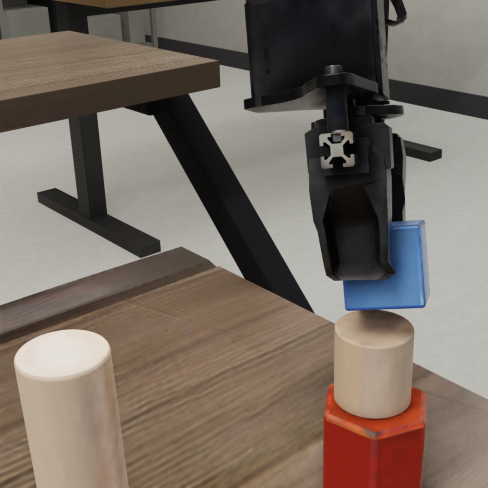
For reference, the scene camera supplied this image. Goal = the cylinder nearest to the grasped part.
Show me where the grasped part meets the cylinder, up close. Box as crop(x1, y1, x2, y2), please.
crop(280, 210, 480, 410)
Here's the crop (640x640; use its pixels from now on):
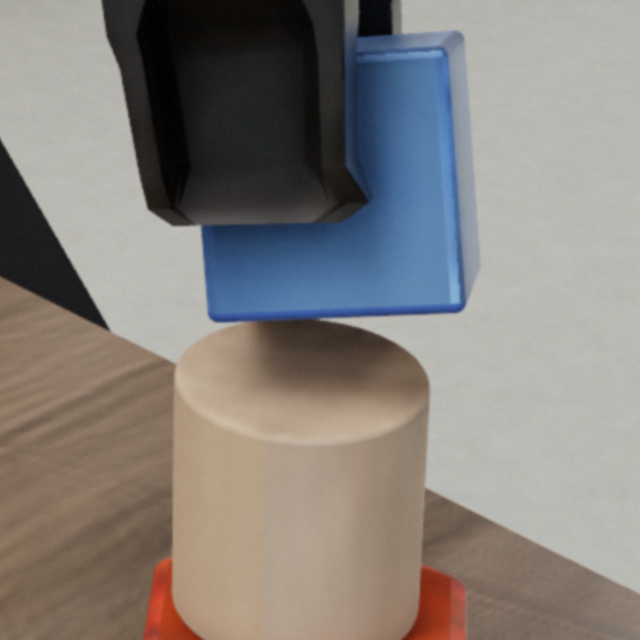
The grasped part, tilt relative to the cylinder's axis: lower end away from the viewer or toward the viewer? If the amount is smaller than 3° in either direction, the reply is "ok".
toward
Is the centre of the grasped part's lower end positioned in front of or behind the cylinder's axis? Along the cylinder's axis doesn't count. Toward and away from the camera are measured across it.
behind
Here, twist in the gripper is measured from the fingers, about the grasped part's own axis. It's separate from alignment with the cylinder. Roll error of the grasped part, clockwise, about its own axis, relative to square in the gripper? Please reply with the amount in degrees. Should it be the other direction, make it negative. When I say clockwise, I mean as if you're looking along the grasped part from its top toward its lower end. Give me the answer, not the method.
0.5
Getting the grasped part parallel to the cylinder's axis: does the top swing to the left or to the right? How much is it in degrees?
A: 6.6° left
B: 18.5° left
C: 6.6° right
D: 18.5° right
C
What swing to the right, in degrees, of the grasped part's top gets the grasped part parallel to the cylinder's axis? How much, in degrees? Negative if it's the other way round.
6.6
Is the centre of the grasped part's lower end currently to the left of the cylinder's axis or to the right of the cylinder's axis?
right
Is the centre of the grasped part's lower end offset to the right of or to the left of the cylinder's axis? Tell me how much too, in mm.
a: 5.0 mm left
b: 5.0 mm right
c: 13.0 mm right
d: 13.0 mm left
b
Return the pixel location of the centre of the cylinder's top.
(301, 375)
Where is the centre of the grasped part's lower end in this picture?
(349, 297)
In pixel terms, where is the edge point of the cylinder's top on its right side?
(431, 382)
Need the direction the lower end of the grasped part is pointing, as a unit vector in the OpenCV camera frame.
[0.09, 0.99, 0.07]
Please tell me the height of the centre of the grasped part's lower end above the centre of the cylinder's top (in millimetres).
8.2 mm
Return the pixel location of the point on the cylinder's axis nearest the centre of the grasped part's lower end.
(303, 311)
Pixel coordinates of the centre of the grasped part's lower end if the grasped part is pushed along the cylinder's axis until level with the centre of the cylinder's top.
(346, 361)
